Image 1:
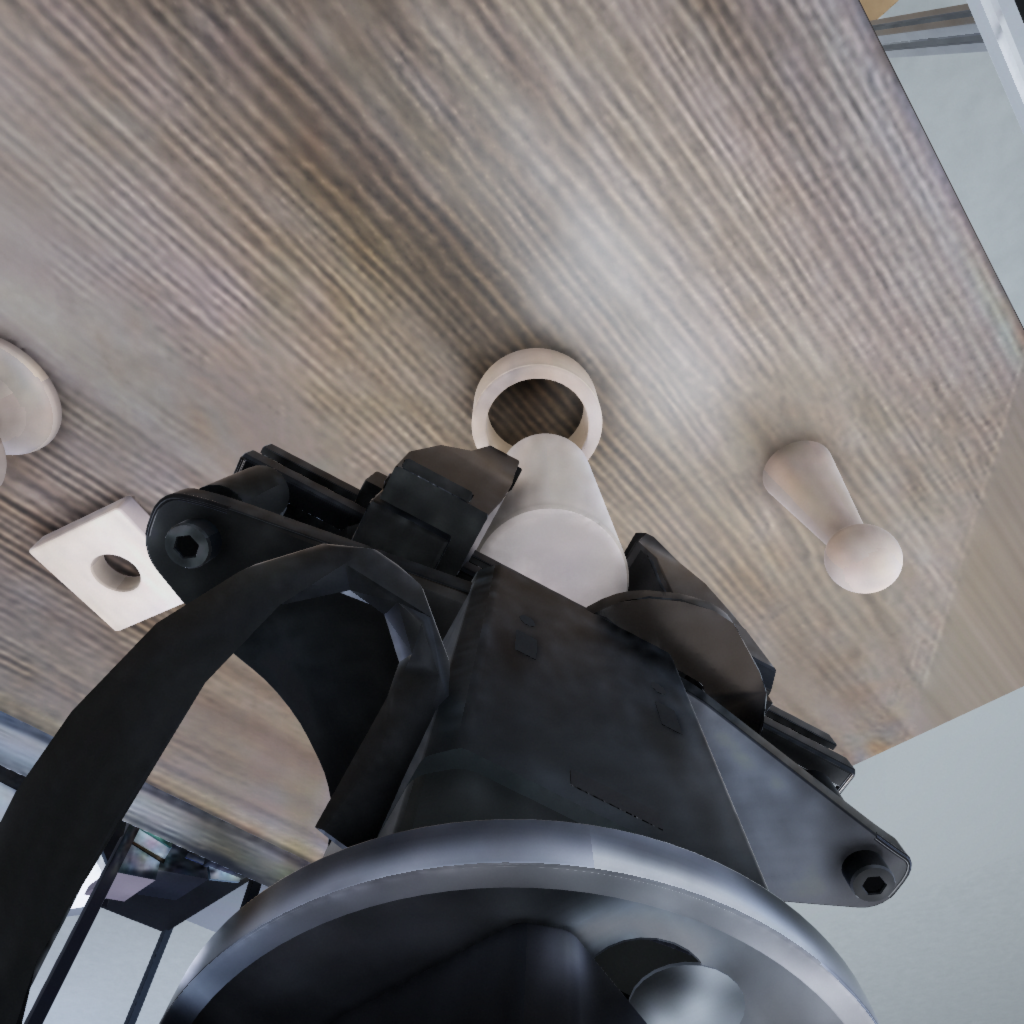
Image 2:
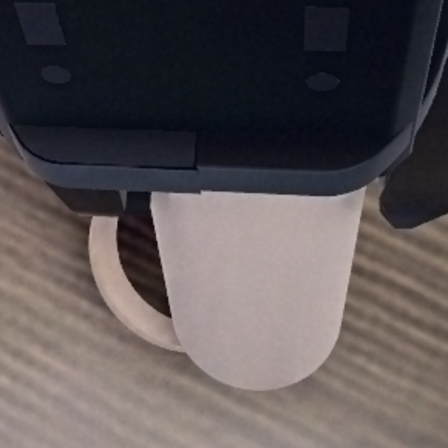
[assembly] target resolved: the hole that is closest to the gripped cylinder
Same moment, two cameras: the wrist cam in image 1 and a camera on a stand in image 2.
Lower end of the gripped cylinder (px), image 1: (544, 479)
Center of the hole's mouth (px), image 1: (537, 427)
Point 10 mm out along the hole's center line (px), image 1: (538, 442)
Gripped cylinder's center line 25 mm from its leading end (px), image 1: (546, 498)
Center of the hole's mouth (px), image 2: (202, 237)
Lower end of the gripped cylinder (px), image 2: (255, 307)
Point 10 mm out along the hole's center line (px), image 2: (210, 230)
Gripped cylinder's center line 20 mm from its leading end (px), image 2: (255, 265)
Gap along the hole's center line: 6 mm
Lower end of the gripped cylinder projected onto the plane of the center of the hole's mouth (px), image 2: (249, 309)
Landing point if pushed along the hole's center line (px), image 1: (544, 470)
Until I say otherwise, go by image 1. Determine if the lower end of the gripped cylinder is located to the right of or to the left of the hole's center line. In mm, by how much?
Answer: 1 mm right
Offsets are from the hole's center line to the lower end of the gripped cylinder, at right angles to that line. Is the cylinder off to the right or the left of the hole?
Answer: It's off to the right.
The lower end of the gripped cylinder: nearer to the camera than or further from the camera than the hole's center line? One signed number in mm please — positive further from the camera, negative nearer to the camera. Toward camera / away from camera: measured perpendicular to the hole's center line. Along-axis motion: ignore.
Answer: 15
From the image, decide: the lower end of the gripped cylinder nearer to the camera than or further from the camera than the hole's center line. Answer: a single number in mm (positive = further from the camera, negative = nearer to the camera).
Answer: 15
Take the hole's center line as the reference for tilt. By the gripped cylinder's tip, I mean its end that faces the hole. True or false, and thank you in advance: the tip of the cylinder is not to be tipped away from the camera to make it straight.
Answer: True
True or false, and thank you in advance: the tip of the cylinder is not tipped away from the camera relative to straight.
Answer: False
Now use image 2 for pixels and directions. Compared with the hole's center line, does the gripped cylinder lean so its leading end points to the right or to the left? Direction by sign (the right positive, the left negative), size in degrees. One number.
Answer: 9
